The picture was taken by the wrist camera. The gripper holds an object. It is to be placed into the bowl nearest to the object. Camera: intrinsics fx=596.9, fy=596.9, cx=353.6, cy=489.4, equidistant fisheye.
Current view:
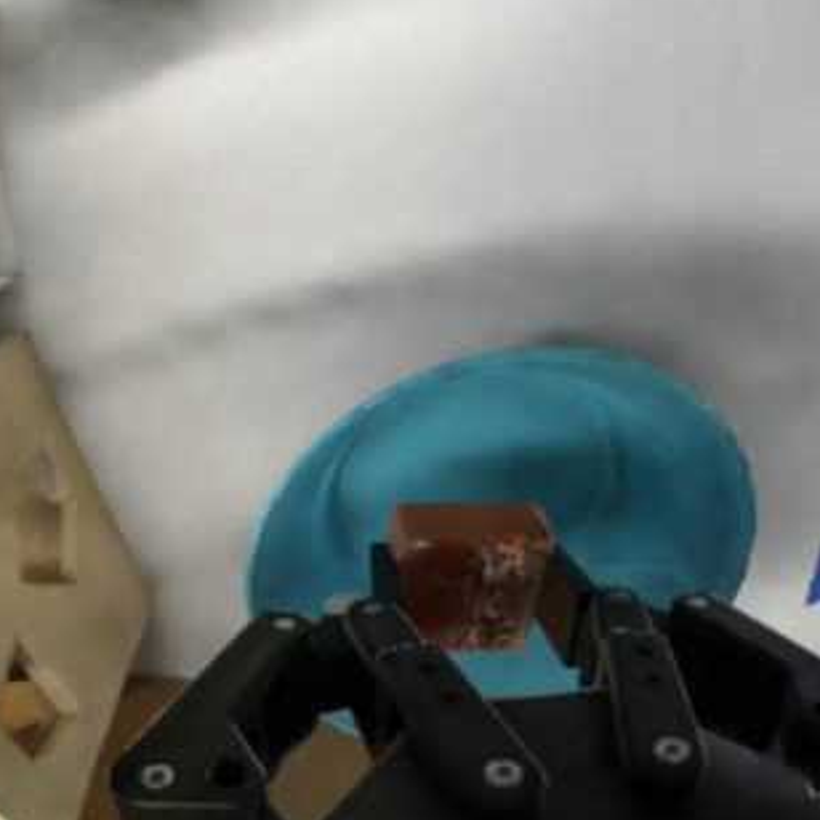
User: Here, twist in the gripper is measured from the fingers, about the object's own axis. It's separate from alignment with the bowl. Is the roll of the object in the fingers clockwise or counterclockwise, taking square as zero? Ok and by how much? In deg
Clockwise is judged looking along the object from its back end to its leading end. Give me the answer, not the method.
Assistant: Clockwise, 1 degree
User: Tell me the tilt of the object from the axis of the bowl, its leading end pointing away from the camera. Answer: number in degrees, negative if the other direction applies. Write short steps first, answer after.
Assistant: Leading end at (457, 565)
10 mm back along its center line: (462, 586)
If it were straight, that would be at (461, 587)
The difference has a component of 0.3 px towards the camera
At about 2.6 px/mm, that's 0.3 / 2.6 = 0.1 mm
Its back end leans asin(0.1 / 10) = 1° that way, so its leading end points away from the camera
Answer: 1
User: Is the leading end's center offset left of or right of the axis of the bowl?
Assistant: Left
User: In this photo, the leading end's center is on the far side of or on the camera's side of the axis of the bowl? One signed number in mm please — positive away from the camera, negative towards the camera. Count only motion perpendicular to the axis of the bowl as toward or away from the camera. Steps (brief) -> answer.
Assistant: Leading end at (457, 565), bowl at (516, 606)
Gap along the axis ≈ 3.1 mm
Pushed straight in, it lands at (455, 558)
Its miss has a component of 62.5 px towards the camera
Scale that way ≈ 2.34 px/mm
Offset = 62.5 / 2.34 = 26.7 mm
Answer: -26.7
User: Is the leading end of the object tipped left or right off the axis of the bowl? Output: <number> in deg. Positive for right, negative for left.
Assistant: -1
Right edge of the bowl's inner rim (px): (748, 534)
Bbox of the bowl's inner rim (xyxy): [254, 355, 748, 751]
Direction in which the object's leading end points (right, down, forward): [-0.01, -0.51, 0.86]
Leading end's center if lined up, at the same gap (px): (518, 613)
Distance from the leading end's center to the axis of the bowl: 30.6 mm
